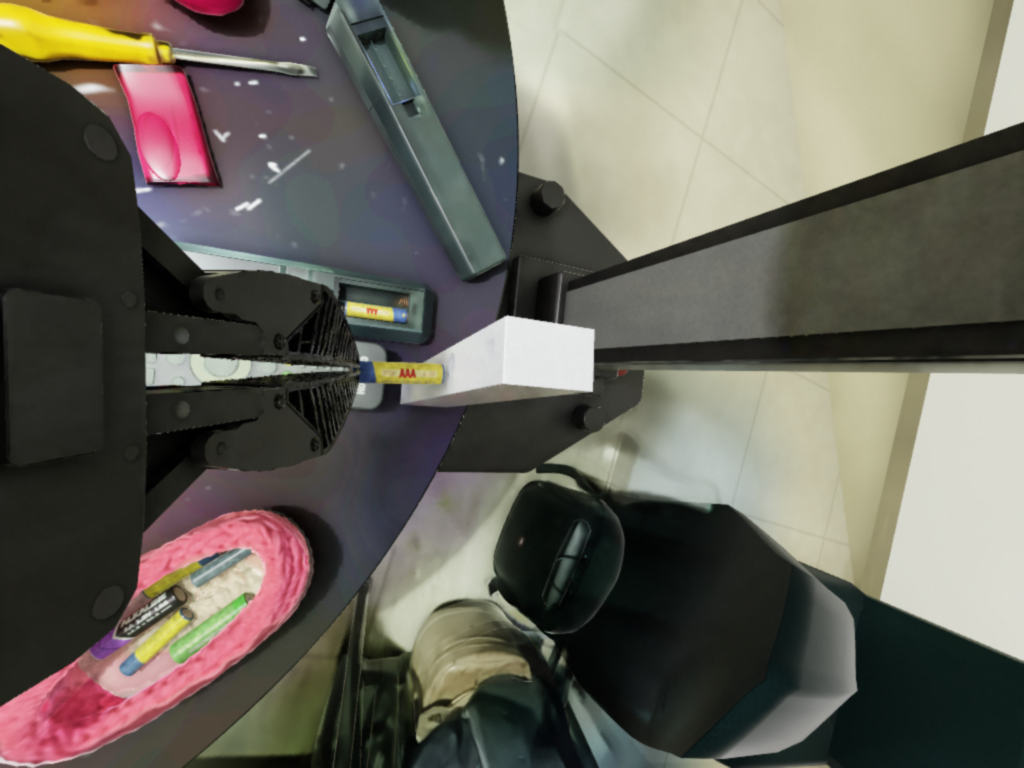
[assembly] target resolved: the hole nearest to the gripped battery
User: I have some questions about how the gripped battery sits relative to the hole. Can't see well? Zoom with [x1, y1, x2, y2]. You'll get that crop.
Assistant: [360, 310, 480, 430]
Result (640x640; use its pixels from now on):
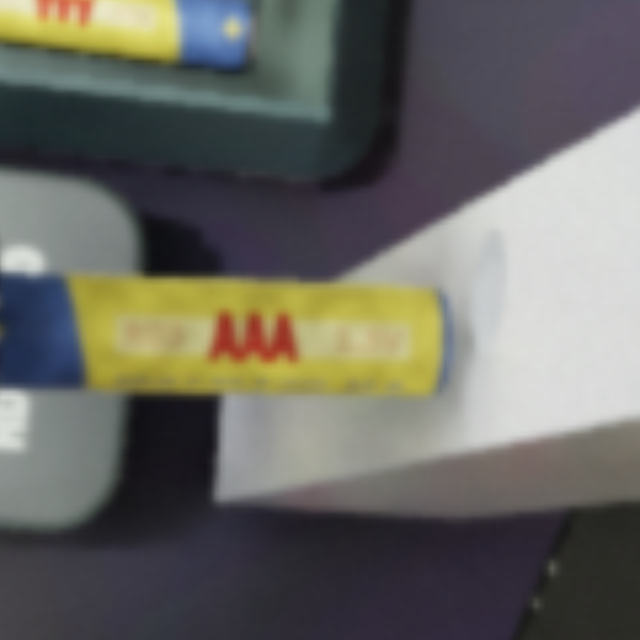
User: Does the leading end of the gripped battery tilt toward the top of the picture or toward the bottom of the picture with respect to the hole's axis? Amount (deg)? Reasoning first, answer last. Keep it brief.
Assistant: Leading end at (442,342)
30 mm back along its center line: (112,333)
If it were straight, that would be at (114,311)
The difference has a component of 22.2 px toward the bottom of the picture
At about 11.16 px/mm, that's 22.2 / 11.16 = 2.0 mm
Its tail end leans asin(2.0 / 30) = 4° that way, so its leading end points toward the top of the picture
So: 4 degrees up
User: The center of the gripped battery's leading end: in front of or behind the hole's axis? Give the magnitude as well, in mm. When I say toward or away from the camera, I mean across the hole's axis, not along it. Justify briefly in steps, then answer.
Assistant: Leading end at (442,342), hole at (488,291)
Gap along the axis ≈ 2.1 mm
Pushed straight in, it lands at (463,344)
Its miss has a component of 20.1 px away from the viewer
Scale that way ≈ 2.83 px/mm
Offset = 20.1 / 2.83 = 7.1 mm
So: 7.1 mm behind
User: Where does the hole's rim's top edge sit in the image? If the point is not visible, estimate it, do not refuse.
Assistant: (494,228)
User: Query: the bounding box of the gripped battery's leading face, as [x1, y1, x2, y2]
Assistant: [429, 287, 455, 396]
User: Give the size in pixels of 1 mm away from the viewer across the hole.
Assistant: 2.9
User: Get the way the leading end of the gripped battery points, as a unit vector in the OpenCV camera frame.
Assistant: [0.93, 0.02, 0.38]
